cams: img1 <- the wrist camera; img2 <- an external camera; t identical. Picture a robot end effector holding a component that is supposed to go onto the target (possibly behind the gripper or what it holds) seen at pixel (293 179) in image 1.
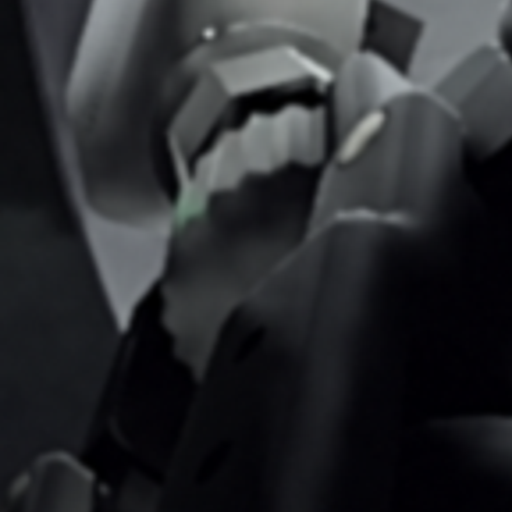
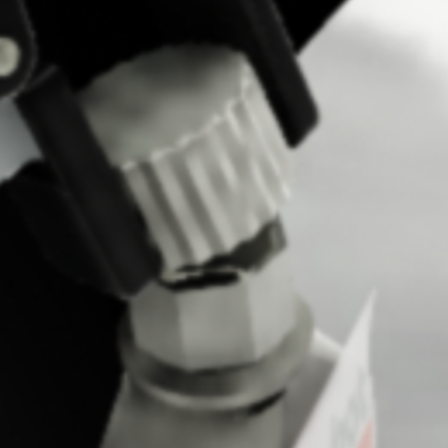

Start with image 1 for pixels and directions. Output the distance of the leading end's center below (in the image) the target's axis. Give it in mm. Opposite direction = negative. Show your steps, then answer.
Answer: Leading end at [312, 236], target at [293, 179]
Gap along the axis ≈ 9.8 mm
Pushed straight on, it lands at [292, 207]
Its miss has a component of 28.4 px down in the image
Scale that way ≈ 7.35 px/mm
Offset = 28.4 / 7.35 = 3.9 mm
So: +3.9
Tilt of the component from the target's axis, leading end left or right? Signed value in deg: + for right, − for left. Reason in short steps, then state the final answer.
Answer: Leading end at [312, 236]
10 mm back along its center line: [312, 271]
If it were straight, that would be at [335, 270]
The difference has a component of 22.4 px left
At about 8.71 px/mm, that's 22.4 / 8.71 = 2.6 mm
Its back end leans asin(2.6 / 10) = 15° that way, so its leading end points right
So: +15
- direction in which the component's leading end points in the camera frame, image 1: [0.03, -0.21, 0.98]
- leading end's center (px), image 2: [191, 201]
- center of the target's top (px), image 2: [201, 237]
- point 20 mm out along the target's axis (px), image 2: [187, 131]
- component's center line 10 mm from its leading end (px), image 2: [167, 149]
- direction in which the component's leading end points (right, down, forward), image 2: [0.43, 0.82, 0.39]
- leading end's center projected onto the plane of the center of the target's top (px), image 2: [198, 252]
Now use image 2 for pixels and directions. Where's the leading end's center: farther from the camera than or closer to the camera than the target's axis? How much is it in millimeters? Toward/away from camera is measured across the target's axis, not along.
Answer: 3.8 mm closer
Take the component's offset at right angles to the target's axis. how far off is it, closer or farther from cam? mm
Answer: closer, 3.8 mm
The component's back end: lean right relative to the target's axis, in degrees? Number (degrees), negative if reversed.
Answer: -15
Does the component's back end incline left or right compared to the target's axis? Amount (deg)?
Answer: 15 deg left
